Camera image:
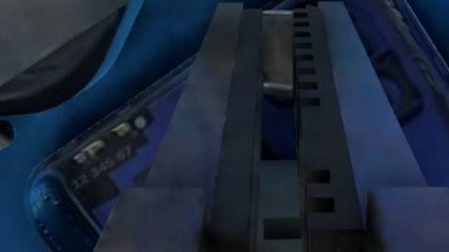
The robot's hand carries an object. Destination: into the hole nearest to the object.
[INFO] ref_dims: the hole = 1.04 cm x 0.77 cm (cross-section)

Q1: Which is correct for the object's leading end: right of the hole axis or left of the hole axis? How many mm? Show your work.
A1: Leading end at (280, 94), hole at (297, 227)
Gap along the axis ≈ 19.8 mm
Pushed straight in, it lands at (284, 218)
Its miss has a component of 13.1 px left
Scale that way ≈ 6.53 px/mm
Offset = 13.1 / 6.53 = 2.0 mm
Answer: Left, 2.0 mm
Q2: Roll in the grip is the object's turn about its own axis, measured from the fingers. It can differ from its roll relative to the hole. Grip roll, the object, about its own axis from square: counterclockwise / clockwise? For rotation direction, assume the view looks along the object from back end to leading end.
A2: Clockwise
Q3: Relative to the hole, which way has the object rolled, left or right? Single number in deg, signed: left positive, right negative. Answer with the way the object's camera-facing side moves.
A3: 11
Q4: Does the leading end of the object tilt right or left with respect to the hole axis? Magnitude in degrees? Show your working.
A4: Leading end at (280, 94)
10 mm back along its center line: (281, 28)
If it were straight, that would be at (279, 28)
The difference has a component of 2.0 px right
At about 6.72 px/mm, that's 2.0 / 6.72 = 0.3 mm
Its back end leans asin(0.3 / 10) = 2° that way, so its leading end points left
Answer: Left, 2°
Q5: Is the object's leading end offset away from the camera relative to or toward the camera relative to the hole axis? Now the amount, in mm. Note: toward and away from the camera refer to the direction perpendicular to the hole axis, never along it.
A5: Away, 3.7 mm
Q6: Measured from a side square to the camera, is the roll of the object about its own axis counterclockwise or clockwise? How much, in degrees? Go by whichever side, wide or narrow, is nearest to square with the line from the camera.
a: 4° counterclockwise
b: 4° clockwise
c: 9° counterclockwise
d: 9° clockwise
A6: d
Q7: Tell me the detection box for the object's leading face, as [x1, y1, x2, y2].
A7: [258, 90, 303, 98]
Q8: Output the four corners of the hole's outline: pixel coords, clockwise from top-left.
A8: (262, 218), (329, 216), (334, 238), (262, 240)
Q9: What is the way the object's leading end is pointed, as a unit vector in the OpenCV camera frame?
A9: [0.00, 0.99, 0.17]
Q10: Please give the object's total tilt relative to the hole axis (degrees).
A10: 2°
